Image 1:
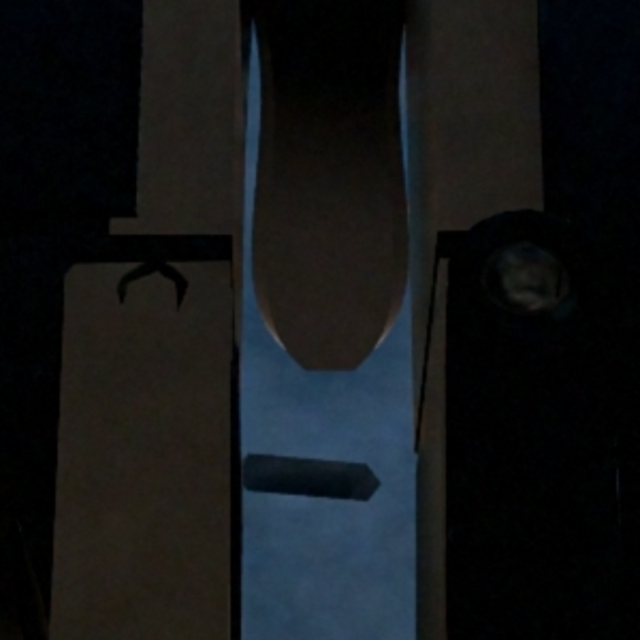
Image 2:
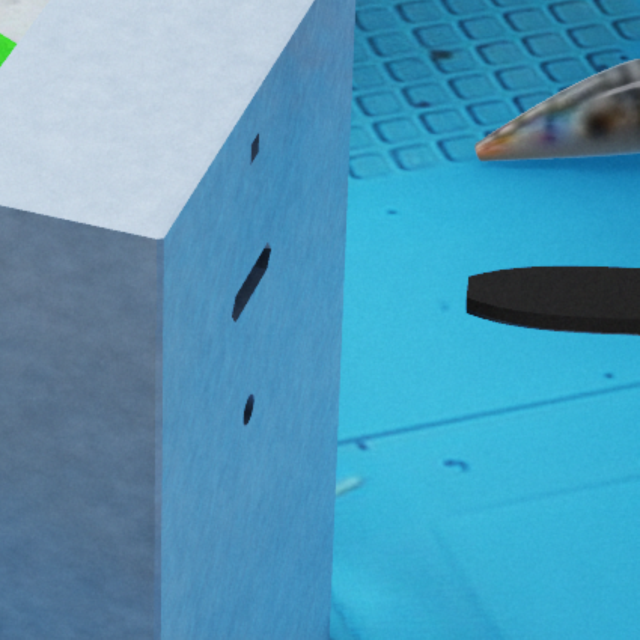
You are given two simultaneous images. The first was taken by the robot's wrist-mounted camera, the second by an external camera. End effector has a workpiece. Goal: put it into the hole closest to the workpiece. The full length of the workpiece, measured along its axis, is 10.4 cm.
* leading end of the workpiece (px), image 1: (329, 358)
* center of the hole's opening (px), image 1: (307, 477)
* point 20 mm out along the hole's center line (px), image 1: (356, 363)
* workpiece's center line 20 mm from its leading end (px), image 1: (330, 234)
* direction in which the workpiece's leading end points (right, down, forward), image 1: [-0.04, 0.60, 0.80]
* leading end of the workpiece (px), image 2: (467, 294)
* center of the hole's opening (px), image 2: (251, 282)
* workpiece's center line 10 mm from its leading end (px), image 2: (558, 298)
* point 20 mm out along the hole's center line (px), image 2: (422, 319)
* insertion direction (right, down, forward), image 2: [-0.92, -0.20, 0.35]
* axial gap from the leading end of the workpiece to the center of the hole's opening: 24.0 mm
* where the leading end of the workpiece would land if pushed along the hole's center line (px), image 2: (261, 250)
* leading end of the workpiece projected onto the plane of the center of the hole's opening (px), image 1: (272, 497)

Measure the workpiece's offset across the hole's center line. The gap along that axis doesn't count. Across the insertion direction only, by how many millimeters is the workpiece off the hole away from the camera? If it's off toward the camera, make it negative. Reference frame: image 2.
+1.2 mm

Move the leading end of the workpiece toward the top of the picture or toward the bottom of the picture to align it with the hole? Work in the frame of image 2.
down

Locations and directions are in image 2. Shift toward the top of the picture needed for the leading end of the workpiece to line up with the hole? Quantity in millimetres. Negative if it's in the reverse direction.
-3.8

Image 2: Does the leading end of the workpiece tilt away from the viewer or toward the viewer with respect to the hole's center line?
toward

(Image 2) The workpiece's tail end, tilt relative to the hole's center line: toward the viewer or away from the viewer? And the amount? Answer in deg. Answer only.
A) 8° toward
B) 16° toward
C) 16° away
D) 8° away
D
